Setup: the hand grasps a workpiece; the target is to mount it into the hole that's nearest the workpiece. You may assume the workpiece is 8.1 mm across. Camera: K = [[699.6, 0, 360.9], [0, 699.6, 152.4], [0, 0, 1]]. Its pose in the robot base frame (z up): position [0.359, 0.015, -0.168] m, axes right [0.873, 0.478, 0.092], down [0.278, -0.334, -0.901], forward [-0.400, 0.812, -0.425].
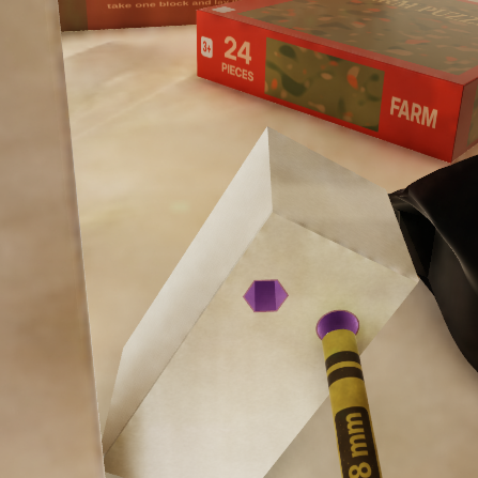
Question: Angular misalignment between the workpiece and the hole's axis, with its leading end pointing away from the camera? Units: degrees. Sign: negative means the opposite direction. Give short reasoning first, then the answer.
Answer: If it were straight, the workpiece would be seen about 41° from end-on
It's seen about 56° from end-on
Its back end leans 56 - 41 = 15° away from the camera, so its leading end points toward the camera
Answer: -15
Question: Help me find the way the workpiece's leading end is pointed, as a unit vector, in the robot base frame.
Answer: [-0.62, 0.74, 0.26]
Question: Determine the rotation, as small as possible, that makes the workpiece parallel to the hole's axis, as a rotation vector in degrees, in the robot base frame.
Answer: [-12, -9, -3]
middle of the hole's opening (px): (337, 327)
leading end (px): (338, 338)
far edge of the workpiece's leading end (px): (340, 347)
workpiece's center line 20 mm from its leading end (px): (351, 417)
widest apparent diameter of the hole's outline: 41 px
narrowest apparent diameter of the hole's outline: 32 px
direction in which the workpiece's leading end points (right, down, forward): [-0.17, -0.65, 0.74]
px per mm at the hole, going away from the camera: 3.3
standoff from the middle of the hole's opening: 3.9 mm
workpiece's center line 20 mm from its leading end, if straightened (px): (349, 402)
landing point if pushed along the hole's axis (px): (336, 327)
